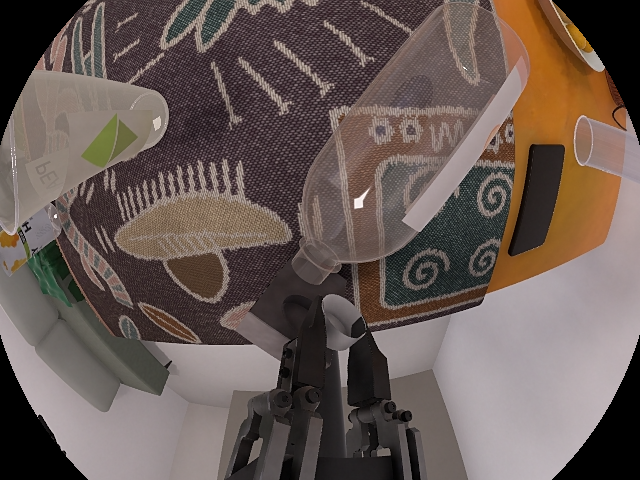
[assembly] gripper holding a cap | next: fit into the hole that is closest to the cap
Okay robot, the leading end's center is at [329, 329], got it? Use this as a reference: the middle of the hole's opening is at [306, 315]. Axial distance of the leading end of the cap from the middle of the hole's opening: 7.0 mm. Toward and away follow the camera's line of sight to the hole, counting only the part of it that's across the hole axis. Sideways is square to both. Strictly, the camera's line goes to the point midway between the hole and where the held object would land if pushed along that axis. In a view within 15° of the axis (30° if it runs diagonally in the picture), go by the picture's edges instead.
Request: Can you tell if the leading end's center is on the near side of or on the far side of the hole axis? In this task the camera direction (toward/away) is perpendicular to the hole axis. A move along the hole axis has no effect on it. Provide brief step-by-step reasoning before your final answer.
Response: Leading end at [329, 329], hole at [306, 315]
Gap along the axis ≈ 7.0 mm
Pushed straight in, it lands at [323, 335]
Its miss has a component of 2.0 px to the near side
Scale that way ≈ 0.97 px/mm
Offset = 2.0 / 0.97 = 2.1 mm
Answer: near side

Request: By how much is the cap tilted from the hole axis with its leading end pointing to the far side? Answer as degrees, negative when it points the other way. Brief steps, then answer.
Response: Leading end at [329, 329]
10 mm back along its center line: [339, 320]
If it were straight, that would be at [339, 320]
The difference has a component of 0.1 px to the far side
At about 0.93 px/mm, that's 0.1 / 0.93 = 0.1 mm
Its rear end leans asin(0.1 / 10) = 1° that way, so its leading end points to the near side
Answer: -1
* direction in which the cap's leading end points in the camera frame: [-0.57, 0.73, 0.36]
